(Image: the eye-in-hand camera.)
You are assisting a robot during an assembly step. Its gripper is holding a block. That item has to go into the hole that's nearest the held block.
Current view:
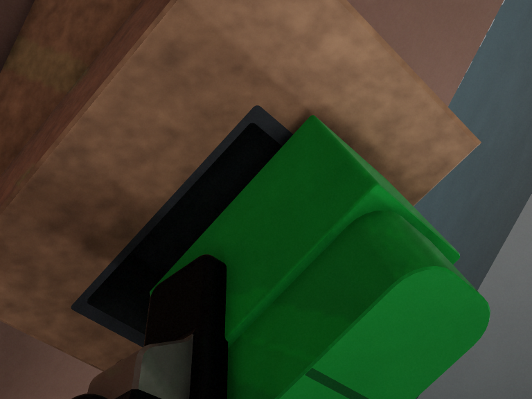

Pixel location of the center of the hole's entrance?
(216, 251)

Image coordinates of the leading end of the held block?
(269, 235)

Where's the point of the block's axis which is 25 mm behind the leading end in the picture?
(299, 293)

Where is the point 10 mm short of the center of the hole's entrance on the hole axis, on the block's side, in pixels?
(220, 272)

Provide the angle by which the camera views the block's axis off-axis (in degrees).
37 deg

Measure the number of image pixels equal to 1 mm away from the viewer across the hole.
3.0

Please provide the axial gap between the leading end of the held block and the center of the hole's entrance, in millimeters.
4.2 mm

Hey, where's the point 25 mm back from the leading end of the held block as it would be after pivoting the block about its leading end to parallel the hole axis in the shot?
(289, 292)

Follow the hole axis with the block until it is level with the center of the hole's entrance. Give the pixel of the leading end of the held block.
(266, 227)

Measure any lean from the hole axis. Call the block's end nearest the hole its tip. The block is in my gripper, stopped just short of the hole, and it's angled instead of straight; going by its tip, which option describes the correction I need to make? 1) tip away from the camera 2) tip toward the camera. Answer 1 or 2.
1

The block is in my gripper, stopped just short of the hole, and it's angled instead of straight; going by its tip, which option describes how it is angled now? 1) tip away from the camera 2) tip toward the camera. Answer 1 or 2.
2

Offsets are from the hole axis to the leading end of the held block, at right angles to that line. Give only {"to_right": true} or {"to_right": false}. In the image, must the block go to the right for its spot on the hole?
{"to_right": false}

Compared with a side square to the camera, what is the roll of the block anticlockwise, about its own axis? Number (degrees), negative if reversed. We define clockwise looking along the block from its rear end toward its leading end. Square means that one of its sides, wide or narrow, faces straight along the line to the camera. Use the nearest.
23

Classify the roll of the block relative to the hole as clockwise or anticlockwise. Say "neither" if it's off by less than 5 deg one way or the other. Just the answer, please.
neither

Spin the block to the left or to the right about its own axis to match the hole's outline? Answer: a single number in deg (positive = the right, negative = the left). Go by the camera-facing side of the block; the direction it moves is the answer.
0

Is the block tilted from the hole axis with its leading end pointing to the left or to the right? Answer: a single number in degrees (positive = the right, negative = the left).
-5

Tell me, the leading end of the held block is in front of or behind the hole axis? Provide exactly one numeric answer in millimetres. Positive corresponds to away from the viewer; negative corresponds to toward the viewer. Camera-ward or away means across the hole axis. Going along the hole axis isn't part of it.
-3.3

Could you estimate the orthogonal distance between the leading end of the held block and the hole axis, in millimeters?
15.2 mm
